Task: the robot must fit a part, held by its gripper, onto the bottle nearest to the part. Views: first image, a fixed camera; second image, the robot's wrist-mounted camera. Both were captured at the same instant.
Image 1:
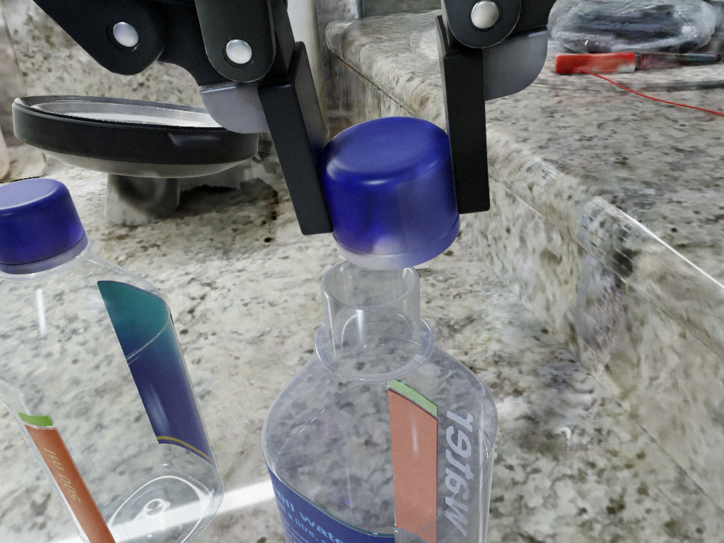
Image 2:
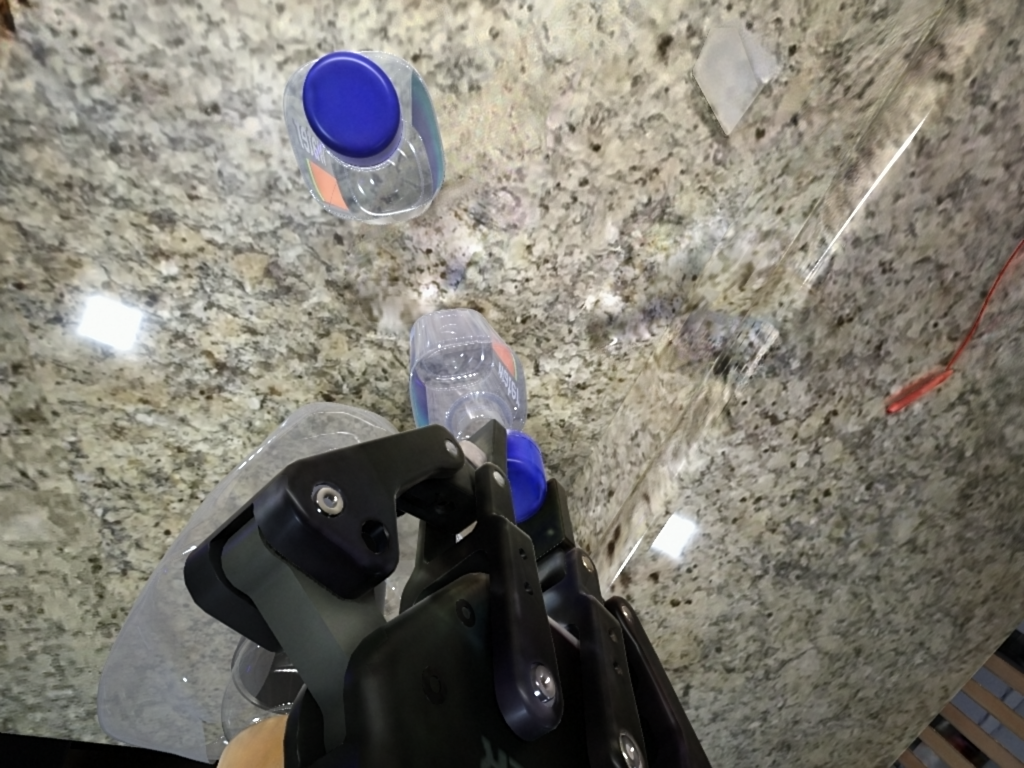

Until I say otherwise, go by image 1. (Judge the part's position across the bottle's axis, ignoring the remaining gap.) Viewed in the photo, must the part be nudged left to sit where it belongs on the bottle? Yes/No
Yes
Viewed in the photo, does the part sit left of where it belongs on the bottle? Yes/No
No
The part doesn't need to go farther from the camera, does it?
No, it doesn't.
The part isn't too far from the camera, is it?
Yes, it is.
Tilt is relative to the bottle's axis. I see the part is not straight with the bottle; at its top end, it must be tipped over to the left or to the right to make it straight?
It must be tipped to the right.
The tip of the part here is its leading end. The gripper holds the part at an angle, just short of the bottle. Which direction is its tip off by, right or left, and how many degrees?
Right, 6 degrees
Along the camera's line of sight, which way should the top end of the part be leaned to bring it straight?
Away from the camera
